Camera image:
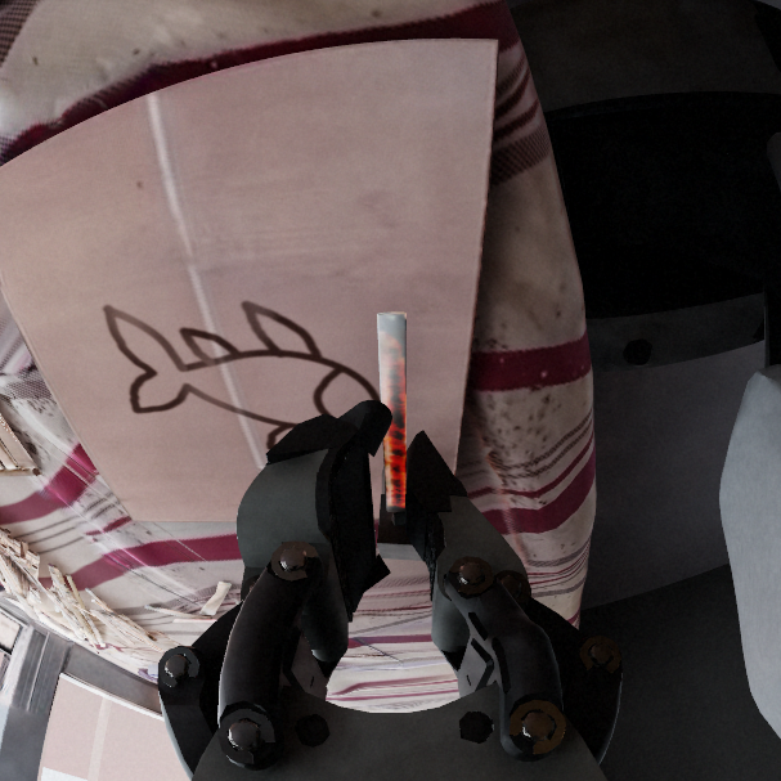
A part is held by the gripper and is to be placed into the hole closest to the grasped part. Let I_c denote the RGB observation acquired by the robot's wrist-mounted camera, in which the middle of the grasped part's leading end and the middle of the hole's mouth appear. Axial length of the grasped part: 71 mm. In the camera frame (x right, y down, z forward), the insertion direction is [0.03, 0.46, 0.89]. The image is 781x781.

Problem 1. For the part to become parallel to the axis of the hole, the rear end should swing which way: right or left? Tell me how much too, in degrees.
1° left
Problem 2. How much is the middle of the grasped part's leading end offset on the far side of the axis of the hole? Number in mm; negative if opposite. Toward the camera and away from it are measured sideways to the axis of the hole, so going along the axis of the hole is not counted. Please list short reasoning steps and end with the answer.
Leading end at (396, 510), hole at (407, 518)
Gap along the axis ≈ 1.5 mm
Pushed straight in, it lands at (396, 512)
Its miss has a component of 6.9 px to the far side
Scale that way ≈ 2.86 px/mm
Offset = 6.9 / 2.86 = 2.4 mm
So: 2.4
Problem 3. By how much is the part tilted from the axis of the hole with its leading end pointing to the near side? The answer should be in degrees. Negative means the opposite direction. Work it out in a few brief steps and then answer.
If it were straight, the part would be seen about 17° from end-on
It's seen about 37° from end-on
Its rear end leans 37 - 17 = 20° to the far side, so its leading end points to the near side
So: 20
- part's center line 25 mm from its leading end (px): (395, 458)
